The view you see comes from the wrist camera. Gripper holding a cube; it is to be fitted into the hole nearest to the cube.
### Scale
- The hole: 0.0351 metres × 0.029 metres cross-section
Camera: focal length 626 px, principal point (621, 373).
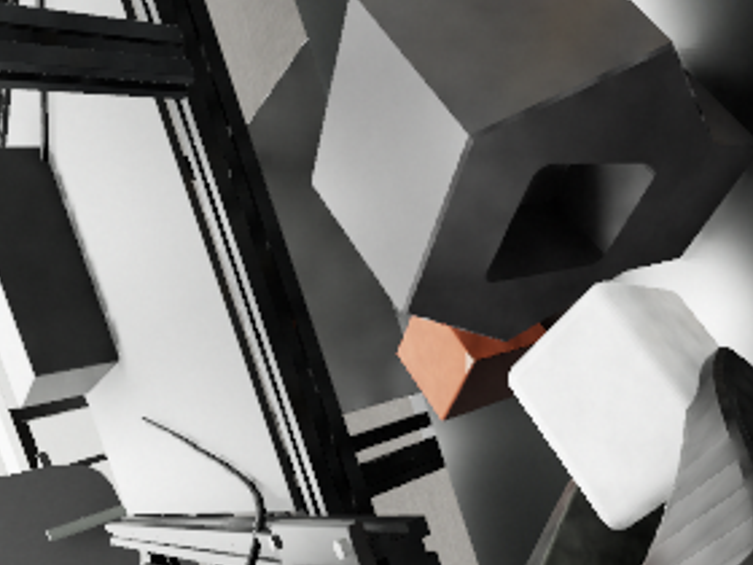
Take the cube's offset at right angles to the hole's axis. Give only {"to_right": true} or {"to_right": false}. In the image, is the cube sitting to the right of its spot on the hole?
{"to_right": false}
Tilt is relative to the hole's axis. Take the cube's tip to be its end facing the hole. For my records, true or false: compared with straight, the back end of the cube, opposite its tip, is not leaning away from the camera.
False
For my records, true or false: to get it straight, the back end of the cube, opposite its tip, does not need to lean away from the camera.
True
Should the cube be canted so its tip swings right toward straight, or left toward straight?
Left
